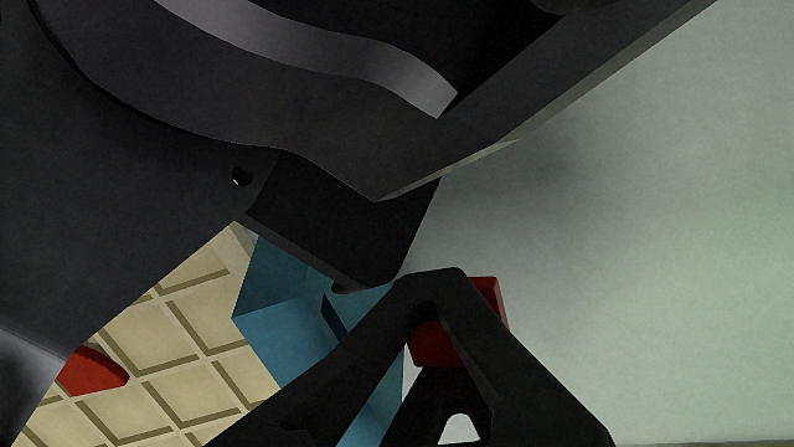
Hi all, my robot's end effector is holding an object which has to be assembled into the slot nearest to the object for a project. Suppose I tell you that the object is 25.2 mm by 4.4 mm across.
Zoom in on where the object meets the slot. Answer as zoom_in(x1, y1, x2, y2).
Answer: zoom_in(260, 157, 550, 447)
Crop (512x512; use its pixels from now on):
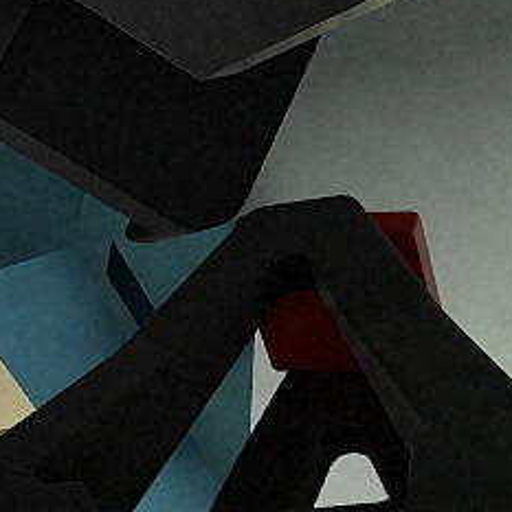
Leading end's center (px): (254, 296)
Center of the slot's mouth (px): (152, 326)
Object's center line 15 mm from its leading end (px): (358, 296)
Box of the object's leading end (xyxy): [226, 215, 280, 373]
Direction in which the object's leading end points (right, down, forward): [-0.93, 0.05, 0.37]
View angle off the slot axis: 69 degrees
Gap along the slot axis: 17 mm
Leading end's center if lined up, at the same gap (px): (262, 294)
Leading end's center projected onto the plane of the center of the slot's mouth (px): (142, 328)
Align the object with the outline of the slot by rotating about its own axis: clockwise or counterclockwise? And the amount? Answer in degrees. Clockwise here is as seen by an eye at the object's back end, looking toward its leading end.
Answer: 2 degrees counterclockwise
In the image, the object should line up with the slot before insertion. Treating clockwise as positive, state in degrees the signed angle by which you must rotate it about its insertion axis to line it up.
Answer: -2°
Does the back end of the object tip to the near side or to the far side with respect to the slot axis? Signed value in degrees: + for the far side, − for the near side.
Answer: -6
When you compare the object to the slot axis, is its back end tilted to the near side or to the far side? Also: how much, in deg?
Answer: 6 degrees to the near side
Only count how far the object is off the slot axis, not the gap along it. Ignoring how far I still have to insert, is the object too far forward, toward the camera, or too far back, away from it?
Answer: It's too far forward.
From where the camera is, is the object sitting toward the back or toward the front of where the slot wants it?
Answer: front
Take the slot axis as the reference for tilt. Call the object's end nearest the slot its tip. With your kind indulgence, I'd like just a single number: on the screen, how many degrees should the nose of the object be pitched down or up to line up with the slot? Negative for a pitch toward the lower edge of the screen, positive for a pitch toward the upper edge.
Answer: -15°
